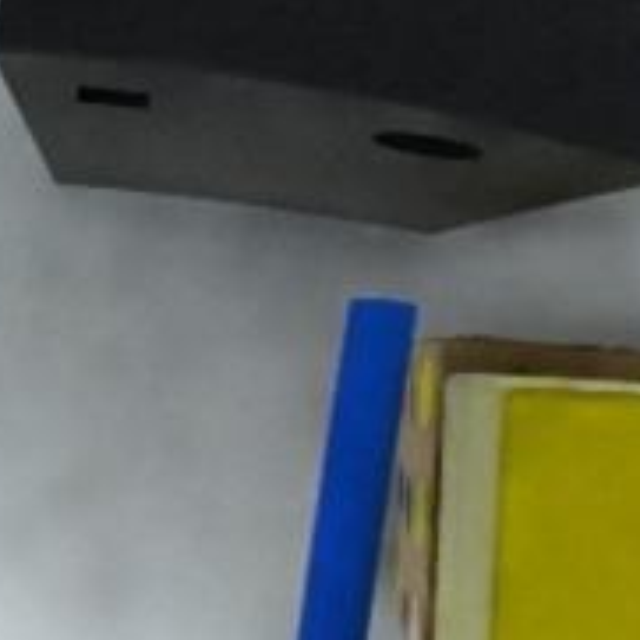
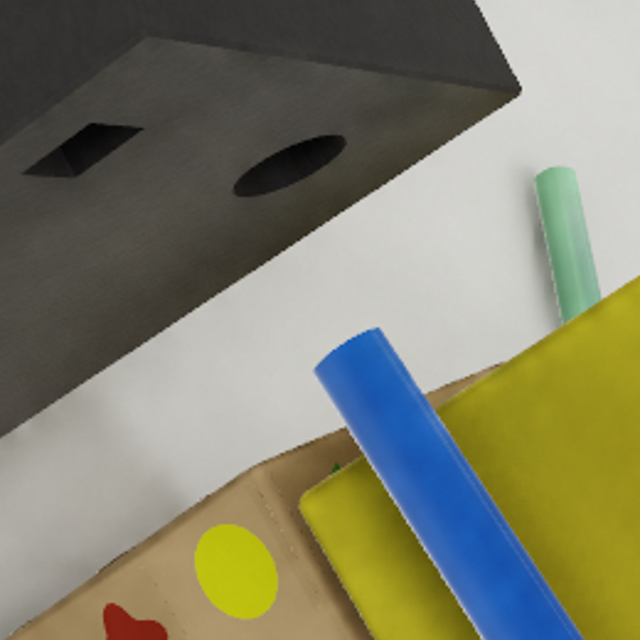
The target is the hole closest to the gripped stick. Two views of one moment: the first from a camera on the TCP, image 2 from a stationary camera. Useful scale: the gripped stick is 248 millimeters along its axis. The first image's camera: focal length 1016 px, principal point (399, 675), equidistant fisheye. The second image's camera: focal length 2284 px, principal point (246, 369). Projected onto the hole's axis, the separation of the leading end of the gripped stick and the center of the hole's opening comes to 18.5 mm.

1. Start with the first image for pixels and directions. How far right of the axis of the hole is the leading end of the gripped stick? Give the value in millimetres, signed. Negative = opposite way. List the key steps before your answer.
Leading end at (383, 303), hole at (428, 146)
Gap along the axis ≈ 18.5 mm
Pushed straight in, it lands at (407, 147)
Its miss has a component of 19.8 px left
Scale that way ≈ 8.93 px/mm
Offset = 19.8 / 8.93 = 2.2 mm
Answer: -2.2
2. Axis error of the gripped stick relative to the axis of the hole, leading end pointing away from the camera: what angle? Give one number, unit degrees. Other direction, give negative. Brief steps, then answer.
If it were straight, the gripped stick would be seen about 87° from end-on
It's seen about 79° from end-on
Its back end leans 87 - 79 = 8° toward the camera, so its leading end points away from the camera
Answer: 8
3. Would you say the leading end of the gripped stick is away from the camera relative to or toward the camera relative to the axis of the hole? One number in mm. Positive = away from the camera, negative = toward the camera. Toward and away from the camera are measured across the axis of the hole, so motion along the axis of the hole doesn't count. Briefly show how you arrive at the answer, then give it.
The first image: leading end at (383, 303), hole at (428, 146)
The second image: leading end at (345, 349), hole at (289, 166)
Let g be the gap along the axis, d the offset away from the first image's camera, and s the offset to the right in the first image
s ≈ -2.2 mm
In the first image it looks 18.5 mm out along the axis: 0.98 g + 0.21 d = 18.5
In the second image it looks -3.1 mm across the axis (right is positive): -0.78 d + 0.63 s = -3.1
Solving: g = 18.4 mm, d = 2.2 mm
Answer: 2.2
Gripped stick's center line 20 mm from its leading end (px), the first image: (358, 476)
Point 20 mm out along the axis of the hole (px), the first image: (401, 318)
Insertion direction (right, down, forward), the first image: [0.15, -0.94, -0.30]
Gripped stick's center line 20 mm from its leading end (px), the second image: (461, 526)
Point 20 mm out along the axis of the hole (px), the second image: (382, 350)
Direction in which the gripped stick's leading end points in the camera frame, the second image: [-0.51, -0.81, 0.29]
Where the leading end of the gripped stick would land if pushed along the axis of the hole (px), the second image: (260, 179)
